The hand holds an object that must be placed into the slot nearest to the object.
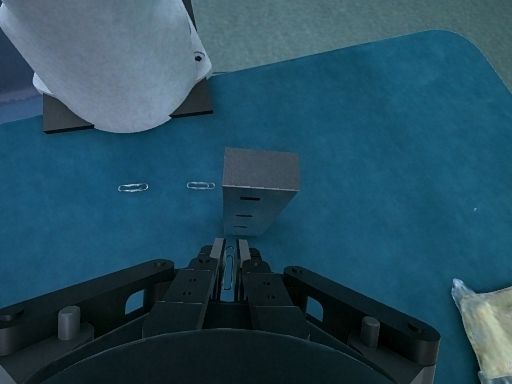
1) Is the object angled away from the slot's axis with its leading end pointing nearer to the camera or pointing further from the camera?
further

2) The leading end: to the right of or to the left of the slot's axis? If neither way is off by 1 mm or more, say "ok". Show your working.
Leading end at (230, 246), slot at (244, 215)
Gap along the axis ≈ 20.7 mm
Pushed straight in, it lands at (232, 215)
Its miss has a component of 11.8 px to the left
Scale that way ≈ 1.48 px/mm
Offset = 11.8 / 1.48 = 8.0 mm
So: left
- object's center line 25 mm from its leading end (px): (227, 285)
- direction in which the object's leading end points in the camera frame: [0.01, -0.84, 0.54]
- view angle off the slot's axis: 77°
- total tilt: 15°
